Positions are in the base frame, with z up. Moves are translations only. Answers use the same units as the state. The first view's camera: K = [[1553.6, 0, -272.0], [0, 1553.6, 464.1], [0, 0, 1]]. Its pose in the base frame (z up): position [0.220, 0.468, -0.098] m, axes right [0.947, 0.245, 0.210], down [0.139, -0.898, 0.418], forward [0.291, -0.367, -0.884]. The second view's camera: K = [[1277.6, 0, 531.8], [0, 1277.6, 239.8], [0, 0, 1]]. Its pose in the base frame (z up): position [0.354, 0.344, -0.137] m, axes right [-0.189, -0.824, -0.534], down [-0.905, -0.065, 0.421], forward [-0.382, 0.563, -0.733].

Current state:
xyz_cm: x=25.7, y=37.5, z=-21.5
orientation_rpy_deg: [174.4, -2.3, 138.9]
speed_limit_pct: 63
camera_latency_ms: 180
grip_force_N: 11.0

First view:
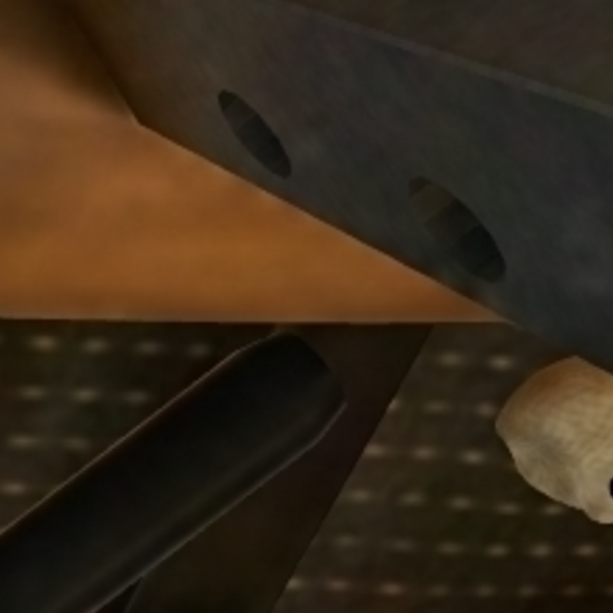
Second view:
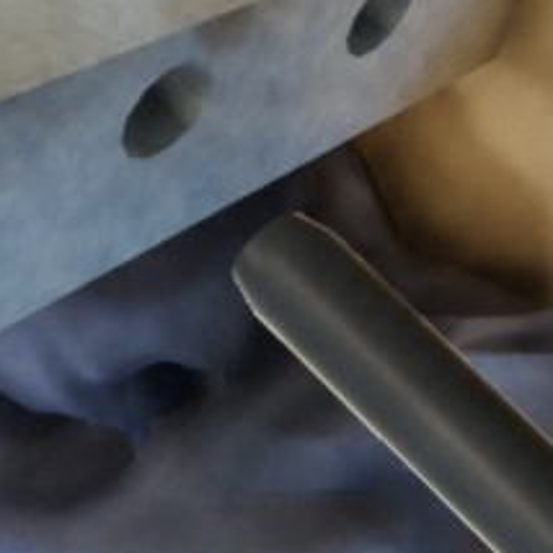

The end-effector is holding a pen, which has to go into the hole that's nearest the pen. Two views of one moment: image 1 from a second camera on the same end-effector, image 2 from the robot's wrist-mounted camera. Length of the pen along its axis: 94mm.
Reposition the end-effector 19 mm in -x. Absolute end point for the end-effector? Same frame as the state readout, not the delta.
x=23.8, y=37.5, z=-21.5
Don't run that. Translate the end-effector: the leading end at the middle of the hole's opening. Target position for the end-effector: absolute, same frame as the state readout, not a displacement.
x=26.9, y=38.9, z=-22.0
